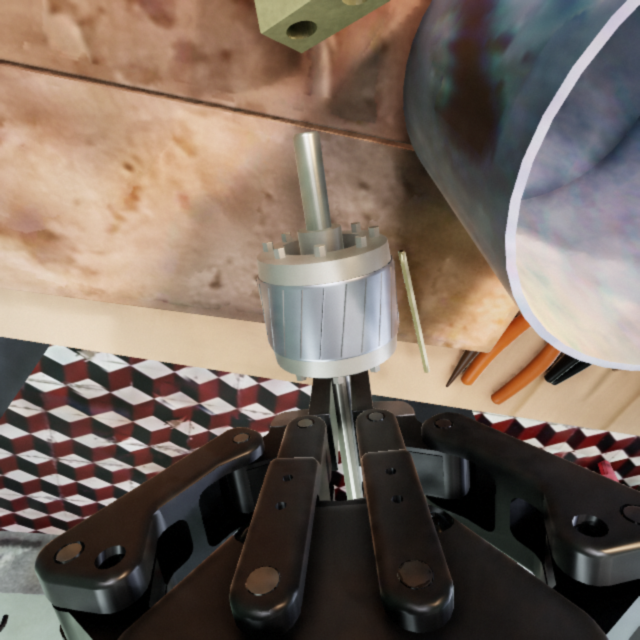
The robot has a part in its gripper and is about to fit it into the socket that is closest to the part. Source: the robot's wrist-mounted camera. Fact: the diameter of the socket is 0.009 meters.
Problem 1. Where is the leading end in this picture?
(305, 132)
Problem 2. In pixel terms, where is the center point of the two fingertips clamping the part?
(343, 387)
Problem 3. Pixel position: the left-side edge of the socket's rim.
(286, 33)
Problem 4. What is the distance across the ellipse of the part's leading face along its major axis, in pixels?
27
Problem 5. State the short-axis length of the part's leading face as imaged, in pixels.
1
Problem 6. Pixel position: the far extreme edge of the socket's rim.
(303, 38)
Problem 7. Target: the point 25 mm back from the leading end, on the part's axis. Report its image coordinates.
(317, 218)
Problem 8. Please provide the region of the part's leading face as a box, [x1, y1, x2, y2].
[292, 130, 319, 134]
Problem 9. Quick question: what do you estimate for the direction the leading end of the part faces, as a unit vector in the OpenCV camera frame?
[-0.14, -0.92, -0.35]
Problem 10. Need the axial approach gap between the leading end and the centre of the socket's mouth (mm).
28.4
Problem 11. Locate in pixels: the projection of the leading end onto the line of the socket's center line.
(319, 130)
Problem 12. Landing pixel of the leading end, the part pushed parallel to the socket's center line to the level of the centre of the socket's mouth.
(287, 33)
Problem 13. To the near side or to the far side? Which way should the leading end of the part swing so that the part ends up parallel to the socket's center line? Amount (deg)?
16 degrees to the far side
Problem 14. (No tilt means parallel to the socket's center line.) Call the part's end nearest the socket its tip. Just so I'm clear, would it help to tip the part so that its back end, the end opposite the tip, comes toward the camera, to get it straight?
Yes
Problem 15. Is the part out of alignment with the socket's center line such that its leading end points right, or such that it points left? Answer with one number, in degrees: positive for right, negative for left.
3
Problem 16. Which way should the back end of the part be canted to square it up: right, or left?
It should be canted right.
